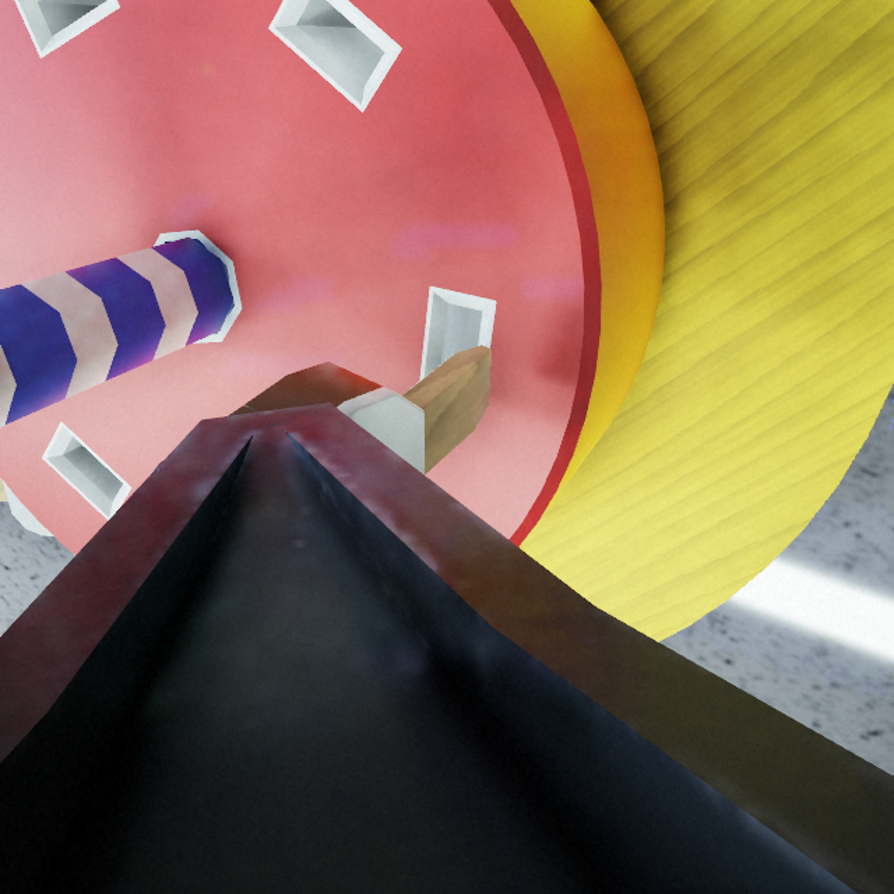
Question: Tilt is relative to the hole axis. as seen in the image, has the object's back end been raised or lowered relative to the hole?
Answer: it's been lowered.

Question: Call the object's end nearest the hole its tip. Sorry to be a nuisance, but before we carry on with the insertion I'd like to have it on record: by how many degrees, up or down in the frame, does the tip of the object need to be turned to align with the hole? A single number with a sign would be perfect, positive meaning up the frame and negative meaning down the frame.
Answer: -14°

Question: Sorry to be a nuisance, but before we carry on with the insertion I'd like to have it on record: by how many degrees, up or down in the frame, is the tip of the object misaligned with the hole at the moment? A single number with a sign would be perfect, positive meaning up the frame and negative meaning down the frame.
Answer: +14°

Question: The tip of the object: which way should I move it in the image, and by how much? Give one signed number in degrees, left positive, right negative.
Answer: 14°

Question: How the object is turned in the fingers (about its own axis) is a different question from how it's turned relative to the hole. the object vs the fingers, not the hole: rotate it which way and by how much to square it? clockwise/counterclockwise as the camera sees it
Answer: counterclockwise, 2°

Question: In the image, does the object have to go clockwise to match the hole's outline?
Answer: No.

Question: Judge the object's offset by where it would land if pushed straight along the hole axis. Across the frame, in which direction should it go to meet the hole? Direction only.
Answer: left
